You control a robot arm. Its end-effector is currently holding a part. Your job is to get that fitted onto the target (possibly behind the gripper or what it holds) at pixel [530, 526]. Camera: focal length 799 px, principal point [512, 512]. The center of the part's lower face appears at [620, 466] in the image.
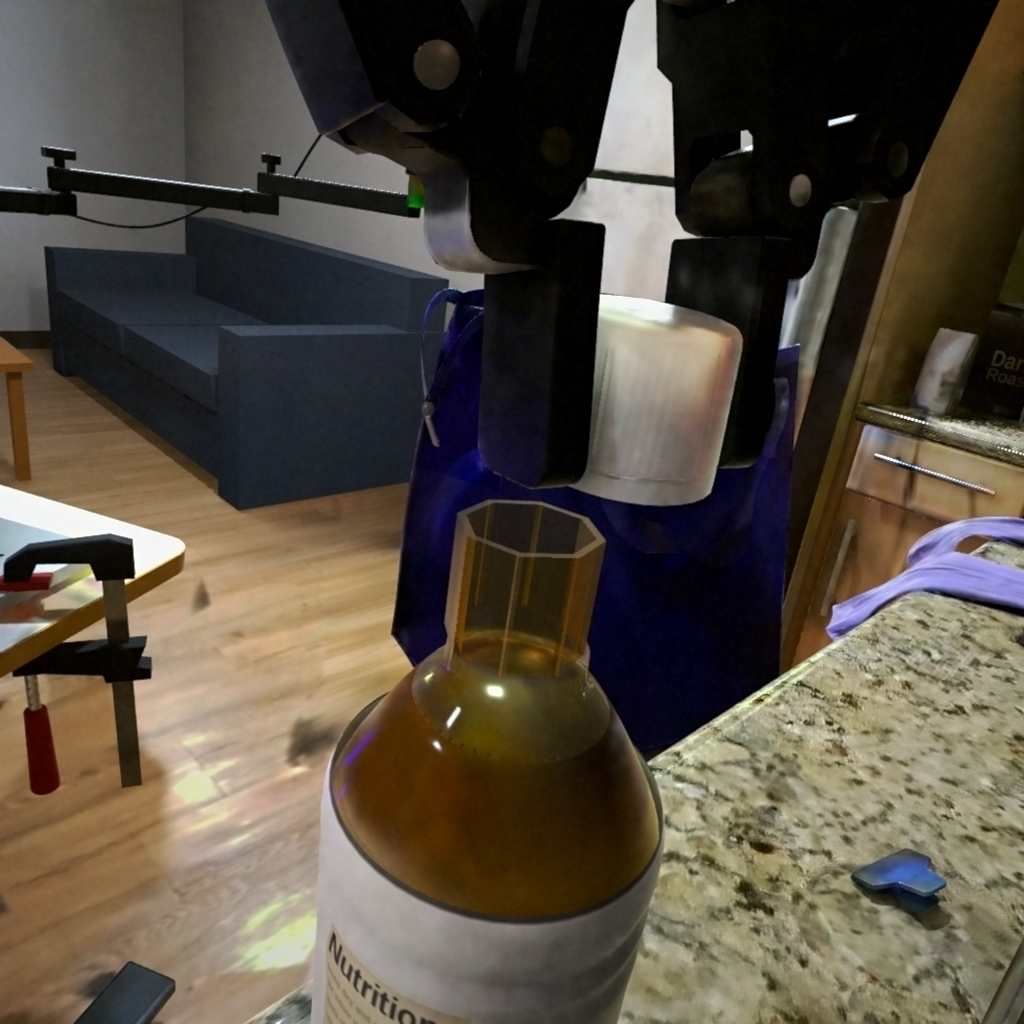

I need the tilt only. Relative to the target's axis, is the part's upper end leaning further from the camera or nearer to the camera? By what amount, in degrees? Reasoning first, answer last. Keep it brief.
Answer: If it were straight, the part would be seen about 73° from end-on
It's seen about 70° from end-on
Its upper end leans 73 - 70 = 3° nearer to the camera, so its bottom points further from the camera
Answer: 3° nearer

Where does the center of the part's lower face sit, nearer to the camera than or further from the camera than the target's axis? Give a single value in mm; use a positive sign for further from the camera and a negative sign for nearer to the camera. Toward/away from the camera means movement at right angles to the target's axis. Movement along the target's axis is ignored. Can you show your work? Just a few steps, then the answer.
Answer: Bottom at [620, 466], target at [530, 526]
Gap along the axis ≈ 11.9 mm
Pushed straight on, it lands at [607, 531]
Its miss has a component of 8.2 px further from the camera
Scale that way ≈ 2.21 px/mm
Offset = 8.2 / 2.21 = 3.7 mm
Answer: 3.7

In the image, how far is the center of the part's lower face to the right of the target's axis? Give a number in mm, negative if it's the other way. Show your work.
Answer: Bottom at [620, 466], target at [530, 526]
Gap along the axis ≈ 11.9 mm
Pushed straight on, it lands at [607, 531]
Its miss has a component of 76.7 px to the right
Scale that way ≈ 5.93 px/mm
Offset = 76.7 / 5.93 = 12.9 mm
Answer: 12.9

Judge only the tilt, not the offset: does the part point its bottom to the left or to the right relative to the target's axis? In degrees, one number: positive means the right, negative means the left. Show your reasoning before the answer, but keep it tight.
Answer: Bottom at [620, 466]
20 mm back along its center line: [645, 347]
If it were straight, that would be at [643, 345]
The difference has a component of 1.2 px to the right
At about 6.47 px/mm, that's 1.2 / 6.47 = 0.2 mm
Its upper end leans asin(0.2 / 20) = 1° that way, so its bottom points to the left
Answer: -1
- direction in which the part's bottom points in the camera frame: [-0.14, 0.90, 0.41]
